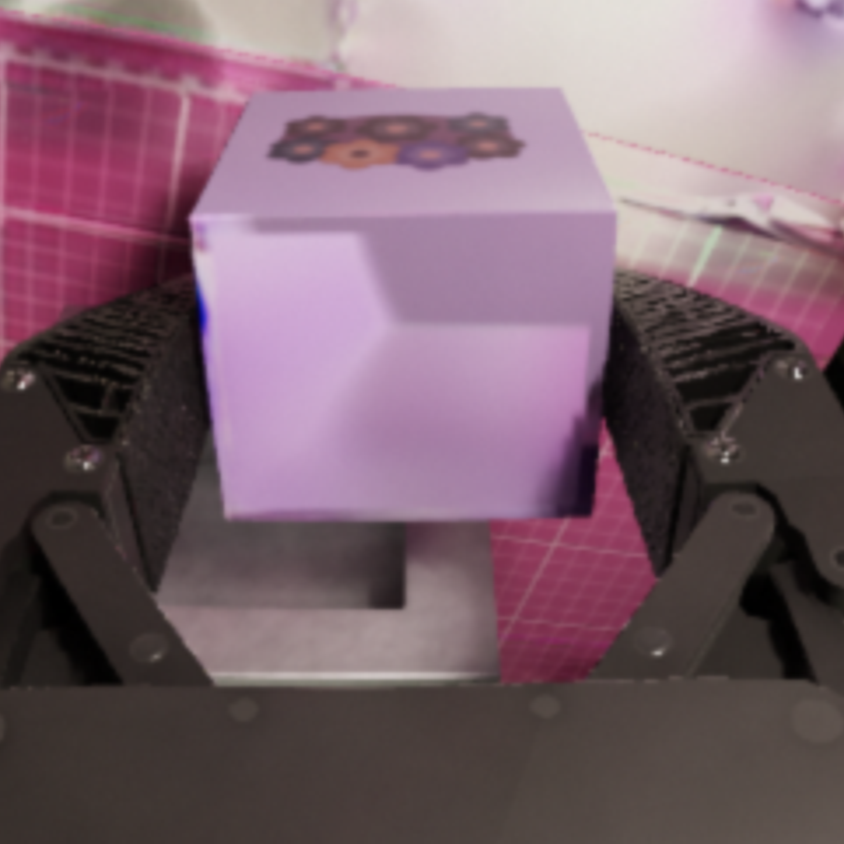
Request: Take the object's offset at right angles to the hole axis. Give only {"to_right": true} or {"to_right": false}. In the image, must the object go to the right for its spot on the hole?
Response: {"to_right": false}

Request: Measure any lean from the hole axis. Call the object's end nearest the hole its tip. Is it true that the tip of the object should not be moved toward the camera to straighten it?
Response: Yes

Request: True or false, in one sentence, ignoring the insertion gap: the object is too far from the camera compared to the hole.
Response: False, it is not too far from the camera.

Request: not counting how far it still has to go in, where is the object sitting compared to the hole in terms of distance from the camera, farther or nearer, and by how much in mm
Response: nearer, 15.2 mm
